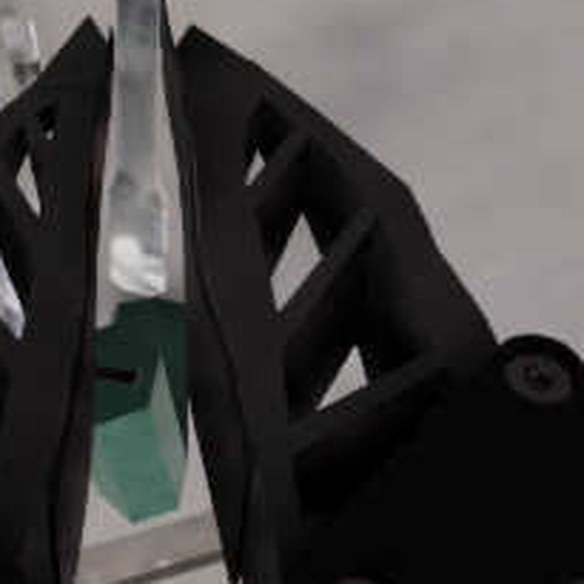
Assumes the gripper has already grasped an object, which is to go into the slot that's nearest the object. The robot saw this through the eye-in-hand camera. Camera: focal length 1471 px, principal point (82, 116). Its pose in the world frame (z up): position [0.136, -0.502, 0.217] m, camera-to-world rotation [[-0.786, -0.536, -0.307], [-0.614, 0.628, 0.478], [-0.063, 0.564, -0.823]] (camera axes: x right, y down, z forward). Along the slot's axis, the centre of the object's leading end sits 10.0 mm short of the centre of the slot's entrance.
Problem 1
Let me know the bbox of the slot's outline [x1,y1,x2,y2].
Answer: [78, 362, 137, 383]
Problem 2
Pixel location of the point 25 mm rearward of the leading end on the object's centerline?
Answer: (137, 165)
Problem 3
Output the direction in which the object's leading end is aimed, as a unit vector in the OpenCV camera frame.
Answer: [0.03, 0.71, 0.70]
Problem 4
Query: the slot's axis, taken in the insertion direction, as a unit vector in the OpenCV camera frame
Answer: [0.14, 0.51, 0.85]
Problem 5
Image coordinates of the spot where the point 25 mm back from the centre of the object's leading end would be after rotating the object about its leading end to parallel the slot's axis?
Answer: (115, 208)
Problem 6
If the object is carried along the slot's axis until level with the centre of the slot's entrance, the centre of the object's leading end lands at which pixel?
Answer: (144, 318)
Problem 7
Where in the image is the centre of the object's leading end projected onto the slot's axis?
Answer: (97, 346)
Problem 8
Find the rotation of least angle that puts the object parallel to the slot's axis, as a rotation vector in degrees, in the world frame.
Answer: [-12, -9, 6]
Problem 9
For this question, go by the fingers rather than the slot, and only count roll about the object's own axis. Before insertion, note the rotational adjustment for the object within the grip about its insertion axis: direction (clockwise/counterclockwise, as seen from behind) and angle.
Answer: Counterclockwise, 19°
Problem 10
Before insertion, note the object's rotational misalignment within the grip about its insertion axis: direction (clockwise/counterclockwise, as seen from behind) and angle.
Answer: Clockwise, 19°
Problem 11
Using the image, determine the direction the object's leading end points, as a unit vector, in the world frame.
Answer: [-0.62, 0.77, -0.17]
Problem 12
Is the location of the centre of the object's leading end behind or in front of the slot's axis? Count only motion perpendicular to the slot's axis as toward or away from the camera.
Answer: behind
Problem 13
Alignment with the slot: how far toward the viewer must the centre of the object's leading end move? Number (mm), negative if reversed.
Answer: 6.2
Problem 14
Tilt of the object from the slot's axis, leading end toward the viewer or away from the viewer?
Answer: toward
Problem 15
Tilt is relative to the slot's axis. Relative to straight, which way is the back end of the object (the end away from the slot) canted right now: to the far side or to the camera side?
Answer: Far side
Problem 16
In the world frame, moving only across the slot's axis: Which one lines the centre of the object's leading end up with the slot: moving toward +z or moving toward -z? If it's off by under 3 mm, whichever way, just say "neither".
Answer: +z
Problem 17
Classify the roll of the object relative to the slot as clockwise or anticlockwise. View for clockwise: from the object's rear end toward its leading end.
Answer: clockwise
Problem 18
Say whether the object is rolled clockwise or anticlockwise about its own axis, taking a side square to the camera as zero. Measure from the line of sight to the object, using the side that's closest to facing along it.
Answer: clockwise
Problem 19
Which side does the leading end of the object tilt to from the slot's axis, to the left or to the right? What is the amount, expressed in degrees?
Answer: 10 degrees left
